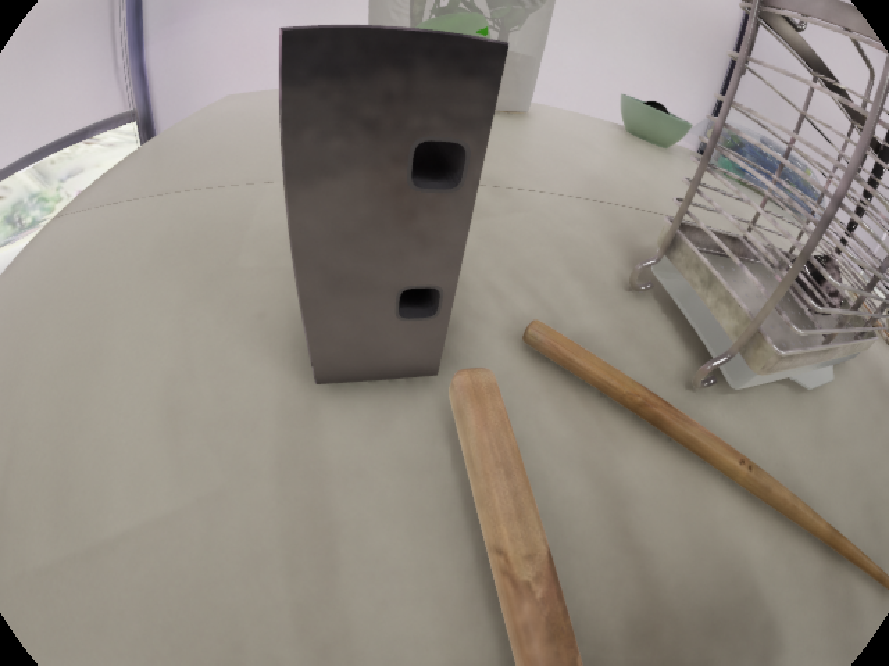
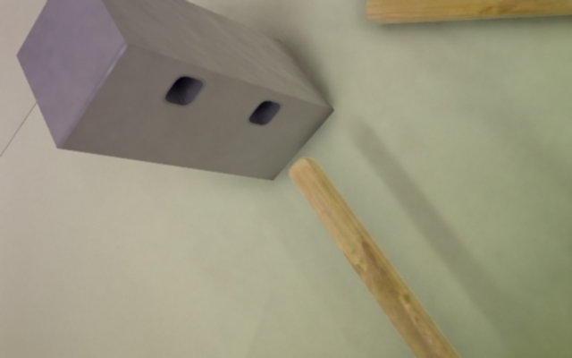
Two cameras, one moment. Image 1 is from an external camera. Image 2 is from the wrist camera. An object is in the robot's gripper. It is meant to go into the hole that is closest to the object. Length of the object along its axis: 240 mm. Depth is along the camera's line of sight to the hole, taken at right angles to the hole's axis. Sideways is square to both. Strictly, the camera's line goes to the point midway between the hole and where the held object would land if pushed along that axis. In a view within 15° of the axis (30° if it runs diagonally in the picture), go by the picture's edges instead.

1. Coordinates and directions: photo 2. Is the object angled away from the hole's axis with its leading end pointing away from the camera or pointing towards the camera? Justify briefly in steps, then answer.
Leading end at (299, 163)
50 mm back along its center line: (407, 314)
If it were straight, that would be at (404, 314)
The difference has a component of 2.2 px away from the camera
At about 1.02 px/mm, that's 2.2 / 1.02 = 2.2 mm
Its rear end leans asin(2.2 / 50) = 3° that way, so its leading end points towards the camera
Answer: Towards

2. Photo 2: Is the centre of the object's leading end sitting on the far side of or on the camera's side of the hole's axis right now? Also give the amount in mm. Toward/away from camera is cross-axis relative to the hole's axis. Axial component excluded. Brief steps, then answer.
Photo 2: leading end at (299, 163), hole at (264, 113)
Photo 1: leading end at (469, 376), hole at (419, 303)
Let g be the gap along the axis, d the offset away from photo 2's camera, and s the offset to the right in photo 2
s ≈ -0.1 mm
In photo 2 it looks 16.8 mm out along the axis: 0.82 g + 0.58 d = 16.8
In photo 1 it looks 5.2 mm across the axis (right is positive): -0.66 d + 0.75 s = 5.2
Solving: g = 26.1 mm, d = -8.0 mm
Answer: Camera's side, 8.0 mm

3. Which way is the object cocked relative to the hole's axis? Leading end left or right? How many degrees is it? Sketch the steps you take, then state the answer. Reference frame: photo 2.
Leading end at (299, 163)
50 mm back along its center line: (407, 314)
If it were straight, that would be at (404, 314)
The difference has a component of 2.6 px right
At about 4.2 px/mm, that's 2.6 / 4.2 = 0.6 mm
Its rear end leans asin(0.6 / 50) = 1° that way, so its leading end points left
Answer: Left, 1°
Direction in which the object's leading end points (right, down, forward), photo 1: [-0.20, -0.76, 0.62]
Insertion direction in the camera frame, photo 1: [-0.21, -0.73, 0.65]
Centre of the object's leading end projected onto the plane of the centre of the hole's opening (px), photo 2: (255, 100)
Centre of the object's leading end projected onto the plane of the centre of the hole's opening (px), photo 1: (437, 278)

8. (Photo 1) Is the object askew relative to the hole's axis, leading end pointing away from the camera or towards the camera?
Towards

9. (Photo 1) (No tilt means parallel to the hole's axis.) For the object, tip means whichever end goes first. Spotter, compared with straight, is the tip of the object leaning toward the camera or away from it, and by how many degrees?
Toward the camera, 2°
